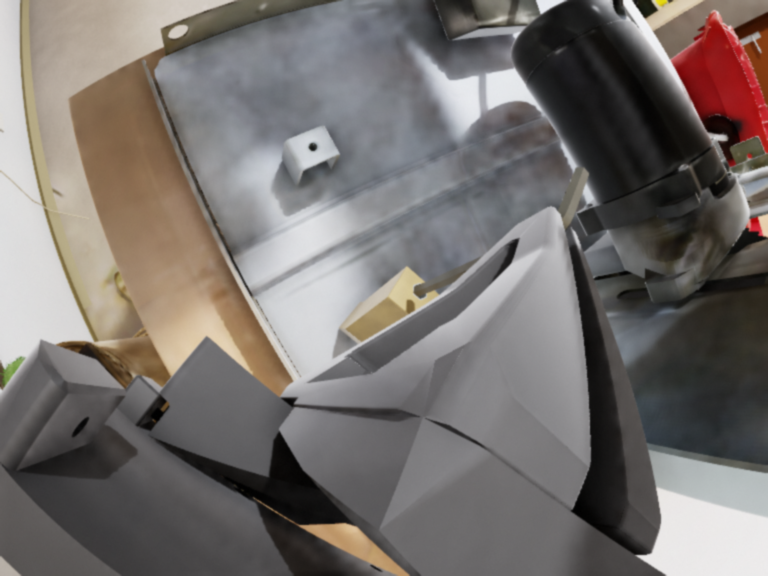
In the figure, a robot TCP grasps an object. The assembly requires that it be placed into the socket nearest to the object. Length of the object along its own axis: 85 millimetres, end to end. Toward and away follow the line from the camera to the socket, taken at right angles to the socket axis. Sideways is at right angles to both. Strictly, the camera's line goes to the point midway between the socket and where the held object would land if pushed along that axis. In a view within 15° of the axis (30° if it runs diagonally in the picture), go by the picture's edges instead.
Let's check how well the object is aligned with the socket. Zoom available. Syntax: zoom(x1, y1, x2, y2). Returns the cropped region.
zoom(370, 230, 480, 340)
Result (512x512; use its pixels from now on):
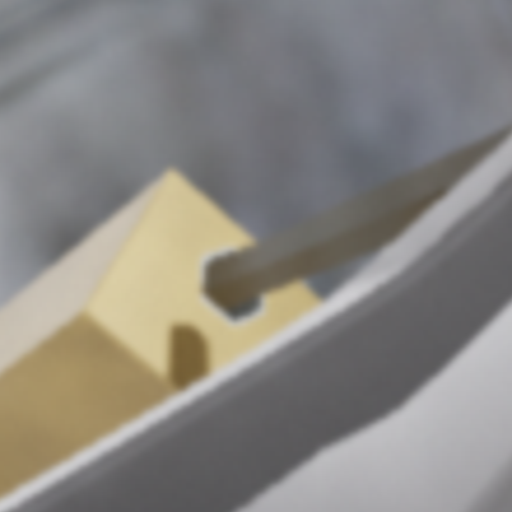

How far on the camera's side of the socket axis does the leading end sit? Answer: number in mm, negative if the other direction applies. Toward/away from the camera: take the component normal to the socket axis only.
8.2

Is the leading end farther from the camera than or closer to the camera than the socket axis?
closer

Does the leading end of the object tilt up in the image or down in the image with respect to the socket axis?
up

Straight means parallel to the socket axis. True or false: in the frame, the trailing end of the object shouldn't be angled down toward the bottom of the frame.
True

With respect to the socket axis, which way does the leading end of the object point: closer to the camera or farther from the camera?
farther

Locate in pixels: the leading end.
[224, 284]

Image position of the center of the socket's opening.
[233, 285]

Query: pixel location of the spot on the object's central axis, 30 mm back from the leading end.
[396, 208]

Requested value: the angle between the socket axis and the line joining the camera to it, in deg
44°

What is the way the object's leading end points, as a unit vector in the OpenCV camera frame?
[-0.38, 0.21, 0.90]

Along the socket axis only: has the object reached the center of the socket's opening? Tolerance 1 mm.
no

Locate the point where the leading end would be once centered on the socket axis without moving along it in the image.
[277, 255]

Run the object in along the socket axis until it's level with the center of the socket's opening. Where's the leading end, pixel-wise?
[180, 314]

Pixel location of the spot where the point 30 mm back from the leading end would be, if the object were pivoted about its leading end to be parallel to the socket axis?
[428, 141]
